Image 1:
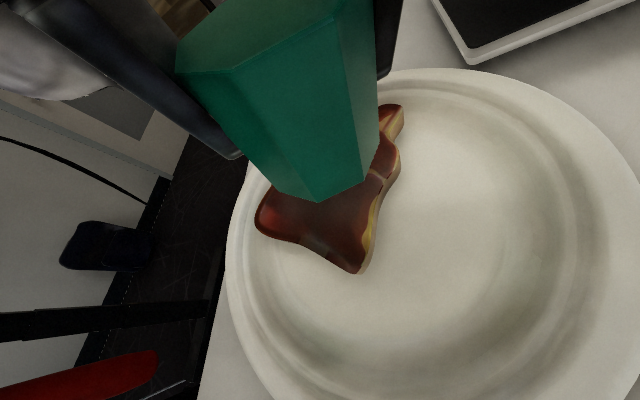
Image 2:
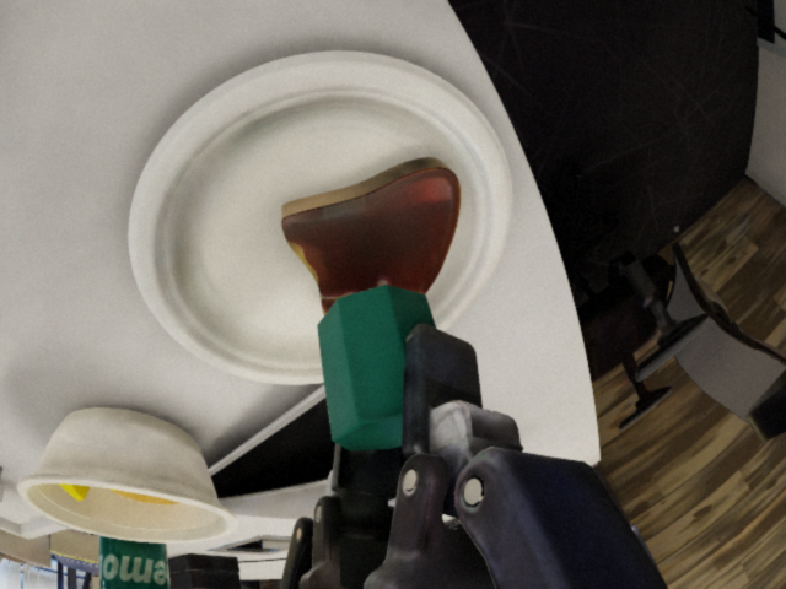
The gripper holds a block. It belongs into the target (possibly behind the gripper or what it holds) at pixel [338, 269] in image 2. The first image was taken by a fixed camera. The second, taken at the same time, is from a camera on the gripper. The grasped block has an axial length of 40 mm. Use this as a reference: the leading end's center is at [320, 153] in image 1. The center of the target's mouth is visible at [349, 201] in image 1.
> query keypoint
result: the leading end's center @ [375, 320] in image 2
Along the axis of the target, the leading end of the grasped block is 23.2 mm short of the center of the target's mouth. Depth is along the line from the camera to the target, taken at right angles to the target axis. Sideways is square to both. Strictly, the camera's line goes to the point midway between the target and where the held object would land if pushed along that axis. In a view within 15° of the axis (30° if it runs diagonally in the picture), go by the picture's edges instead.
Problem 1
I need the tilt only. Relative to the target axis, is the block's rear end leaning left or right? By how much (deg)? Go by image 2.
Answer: Left, 6°
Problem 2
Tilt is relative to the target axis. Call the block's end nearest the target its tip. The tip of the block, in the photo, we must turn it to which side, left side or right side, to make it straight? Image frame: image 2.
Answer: left
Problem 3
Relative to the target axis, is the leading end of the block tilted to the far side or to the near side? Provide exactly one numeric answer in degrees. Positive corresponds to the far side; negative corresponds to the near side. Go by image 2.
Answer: -8
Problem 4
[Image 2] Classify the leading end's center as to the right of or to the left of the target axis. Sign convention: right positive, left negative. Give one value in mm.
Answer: 6.7
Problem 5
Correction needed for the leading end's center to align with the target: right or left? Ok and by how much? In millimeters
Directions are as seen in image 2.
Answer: Left, 6.7 mm
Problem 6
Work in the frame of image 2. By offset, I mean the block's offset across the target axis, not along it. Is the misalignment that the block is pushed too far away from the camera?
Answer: Yes
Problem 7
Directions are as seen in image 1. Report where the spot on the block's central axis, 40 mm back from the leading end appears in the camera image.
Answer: [259, 9]
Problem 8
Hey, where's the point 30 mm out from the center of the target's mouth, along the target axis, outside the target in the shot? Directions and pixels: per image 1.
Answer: [318, 165]
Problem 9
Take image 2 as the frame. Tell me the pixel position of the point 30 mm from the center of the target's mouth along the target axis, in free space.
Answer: [356, 327]
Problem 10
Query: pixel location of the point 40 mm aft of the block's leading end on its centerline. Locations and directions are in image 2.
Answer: [400, 432]
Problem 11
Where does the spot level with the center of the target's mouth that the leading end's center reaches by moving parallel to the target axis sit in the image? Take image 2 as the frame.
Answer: [359, 278]
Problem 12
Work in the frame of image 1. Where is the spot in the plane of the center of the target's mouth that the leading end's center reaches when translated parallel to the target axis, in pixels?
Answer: [343, 182]
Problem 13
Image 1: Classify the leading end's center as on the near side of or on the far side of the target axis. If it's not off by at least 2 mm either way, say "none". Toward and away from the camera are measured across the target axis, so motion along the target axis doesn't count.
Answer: Far side
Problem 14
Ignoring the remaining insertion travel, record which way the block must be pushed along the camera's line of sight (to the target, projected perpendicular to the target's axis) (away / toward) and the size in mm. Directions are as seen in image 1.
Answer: Toward, 9.8 mm
